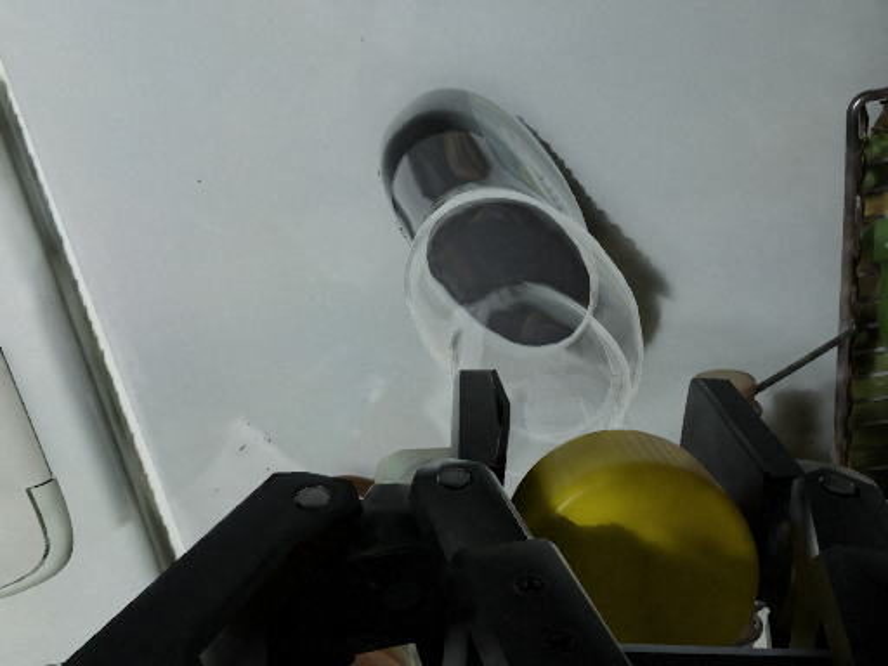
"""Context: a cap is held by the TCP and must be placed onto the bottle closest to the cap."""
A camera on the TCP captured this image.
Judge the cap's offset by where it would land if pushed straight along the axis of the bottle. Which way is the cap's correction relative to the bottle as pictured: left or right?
Left
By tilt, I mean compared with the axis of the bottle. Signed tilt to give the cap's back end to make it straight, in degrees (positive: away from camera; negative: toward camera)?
+13°
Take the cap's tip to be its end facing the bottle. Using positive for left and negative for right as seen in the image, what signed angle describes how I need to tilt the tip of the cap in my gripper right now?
-4°
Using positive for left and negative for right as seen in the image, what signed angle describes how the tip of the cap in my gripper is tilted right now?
4°
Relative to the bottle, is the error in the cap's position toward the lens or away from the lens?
Toward the lens
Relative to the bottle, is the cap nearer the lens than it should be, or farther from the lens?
Nearer
